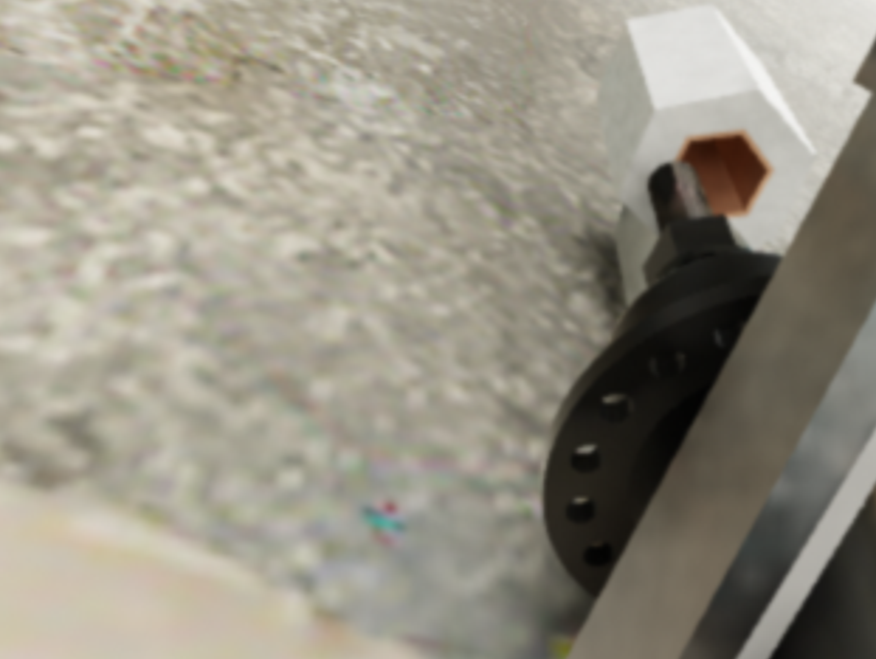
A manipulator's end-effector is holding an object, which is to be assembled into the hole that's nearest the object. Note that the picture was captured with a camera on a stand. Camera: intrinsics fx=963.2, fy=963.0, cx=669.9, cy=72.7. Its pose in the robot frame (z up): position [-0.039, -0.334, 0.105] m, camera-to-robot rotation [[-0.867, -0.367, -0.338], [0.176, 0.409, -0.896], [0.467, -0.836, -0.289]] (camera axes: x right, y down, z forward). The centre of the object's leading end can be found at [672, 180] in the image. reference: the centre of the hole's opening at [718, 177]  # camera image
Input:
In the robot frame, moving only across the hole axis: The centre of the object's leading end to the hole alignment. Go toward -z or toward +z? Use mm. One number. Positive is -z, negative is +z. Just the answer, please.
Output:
-2.6
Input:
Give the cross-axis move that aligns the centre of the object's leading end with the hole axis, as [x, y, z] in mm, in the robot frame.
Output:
[-6.6, 0.2, 2.6]
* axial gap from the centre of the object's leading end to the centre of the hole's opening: 1.5 mm
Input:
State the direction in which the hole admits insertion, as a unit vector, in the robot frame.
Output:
[-0.03, -1.00, 0.00]
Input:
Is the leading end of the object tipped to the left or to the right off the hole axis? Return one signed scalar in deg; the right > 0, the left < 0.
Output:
-1
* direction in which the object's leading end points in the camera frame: [-0.17, -0.40, 0.90]
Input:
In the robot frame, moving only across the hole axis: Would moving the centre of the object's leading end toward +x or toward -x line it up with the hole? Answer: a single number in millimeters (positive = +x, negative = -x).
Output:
-6.6
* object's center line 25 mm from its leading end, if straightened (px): [704, 283]
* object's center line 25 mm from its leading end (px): [706, 283]
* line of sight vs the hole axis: 32 deg
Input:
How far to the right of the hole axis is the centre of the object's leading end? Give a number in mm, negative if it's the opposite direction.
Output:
-6.5
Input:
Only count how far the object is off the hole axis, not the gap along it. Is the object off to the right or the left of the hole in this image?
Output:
The left
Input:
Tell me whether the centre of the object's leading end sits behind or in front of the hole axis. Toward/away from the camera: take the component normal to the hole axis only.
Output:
in front
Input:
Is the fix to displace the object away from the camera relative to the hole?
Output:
Yes
